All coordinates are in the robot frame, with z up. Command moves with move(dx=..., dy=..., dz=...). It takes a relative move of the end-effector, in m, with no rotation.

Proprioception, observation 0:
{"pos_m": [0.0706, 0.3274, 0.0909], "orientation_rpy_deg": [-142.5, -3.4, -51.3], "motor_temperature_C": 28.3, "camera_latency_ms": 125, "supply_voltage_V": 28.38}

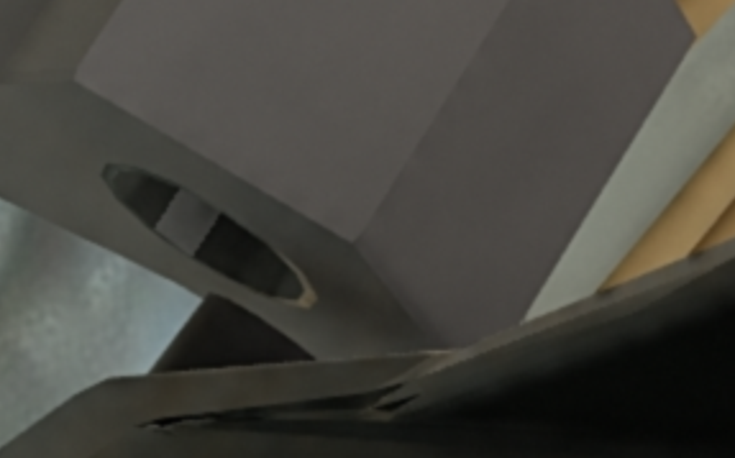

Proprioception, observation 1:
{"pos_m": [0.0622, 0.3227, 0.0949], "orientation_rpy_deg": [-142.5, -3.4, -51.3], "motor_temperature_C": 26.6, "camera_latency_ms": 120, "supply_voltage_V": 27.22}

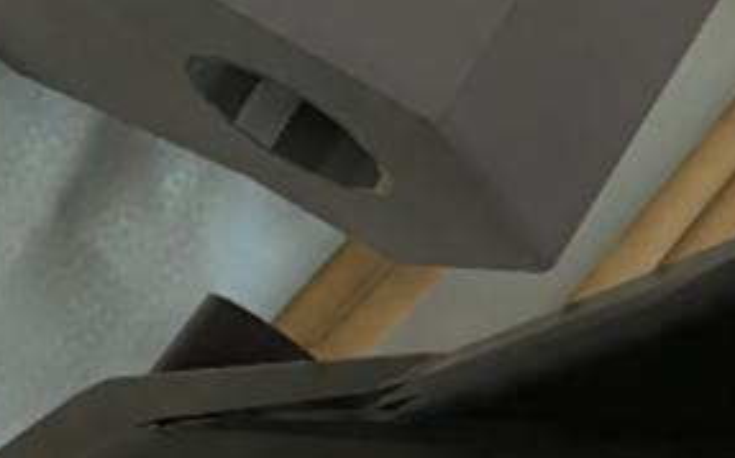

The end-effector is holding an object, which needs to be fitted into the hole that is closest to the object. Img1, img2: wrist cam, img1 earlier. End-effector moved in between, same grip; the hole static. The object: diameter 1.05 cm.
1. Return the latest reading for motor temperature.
26.6 C
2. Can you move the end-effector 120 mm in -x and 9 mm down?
move(dx=-0.1200, dy=0.0000, dz=-0.0090)
